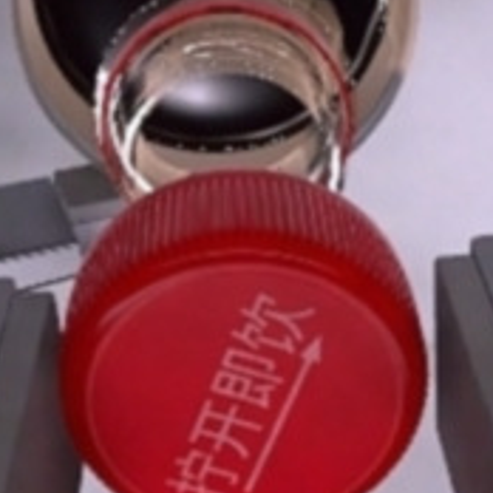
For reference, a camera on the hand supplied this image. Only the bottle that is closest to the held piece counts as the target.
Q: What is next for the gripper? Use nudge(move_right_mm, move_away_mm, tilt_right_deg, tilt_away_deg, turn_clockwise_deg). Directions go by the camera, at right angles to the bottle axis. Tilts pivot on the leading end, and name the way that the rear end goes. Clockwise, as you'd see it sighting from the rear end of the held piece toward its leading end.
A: nudge(0.2, -0.5, 1, 0, 0)
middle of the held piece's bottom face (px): (241, 322)
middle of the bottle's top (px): (230, 168)
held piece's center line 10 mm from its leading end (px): (244, 386)
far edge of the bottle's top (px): (239, 269)
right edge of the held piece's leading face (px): (411, 308)
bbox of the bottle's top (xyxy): [117, 60, 344, 267]
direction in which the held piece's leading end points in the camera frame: [-0.05, -0.48, 0.87]
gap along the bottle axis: 32 mm
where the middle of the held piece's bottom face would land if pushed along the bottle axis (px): (228, 173)
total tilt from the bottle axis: 1 degree
